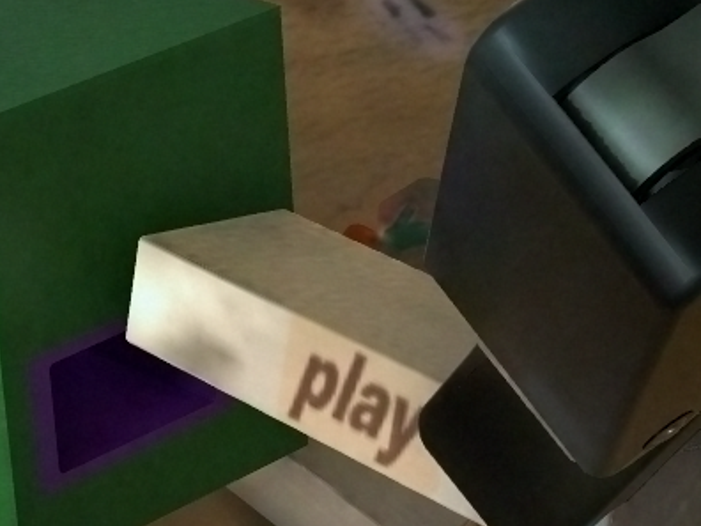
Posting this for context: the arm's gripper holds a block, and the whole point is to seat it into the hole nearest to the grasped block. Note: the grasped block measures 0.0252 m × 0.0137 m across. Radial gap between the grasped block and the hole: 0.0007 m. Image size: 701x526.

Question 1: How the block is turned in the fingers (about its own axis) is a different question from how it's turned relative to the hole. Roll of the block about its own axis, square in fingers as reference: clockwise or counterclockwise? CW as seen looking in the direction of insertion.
Clockwise

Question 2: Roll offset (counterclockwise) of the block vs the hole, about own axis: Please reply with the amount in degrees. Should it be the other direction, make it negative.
-11

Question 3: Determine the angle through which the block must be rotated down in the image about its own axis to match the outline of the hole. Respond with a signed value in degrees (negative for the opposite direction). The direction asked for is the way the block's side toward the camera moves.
11

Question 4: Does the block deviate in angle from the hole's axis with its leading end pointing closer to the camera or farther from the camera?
Closer

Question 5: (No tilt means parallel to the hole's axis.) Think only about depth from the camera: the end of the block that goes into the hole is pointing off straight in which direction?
Toward the camera

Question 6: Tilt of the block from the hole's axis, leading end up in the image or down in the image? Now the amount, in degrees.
4° up

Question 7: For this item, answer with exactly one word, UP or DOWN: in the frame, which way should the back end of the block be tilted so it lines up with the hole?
UP

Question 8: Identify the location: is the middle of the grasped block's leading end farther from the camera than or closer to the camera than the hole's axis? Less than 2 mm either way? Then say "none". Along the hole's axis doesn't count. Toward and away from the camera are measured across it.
Closer
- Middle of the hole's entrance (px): (134,383)
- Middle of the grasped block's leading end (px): (204,272)
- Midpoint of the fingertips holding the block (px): (569,440)
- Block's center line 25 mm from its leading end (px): (351,344)
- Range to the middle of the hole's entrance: 40.2 cm
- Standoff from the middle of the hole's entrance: 8.8 mm
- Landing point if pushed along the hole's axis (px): (156,254)
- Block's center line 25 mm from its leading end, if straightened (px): (349,327)
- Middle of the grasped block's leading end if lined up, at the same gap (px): (182,403)
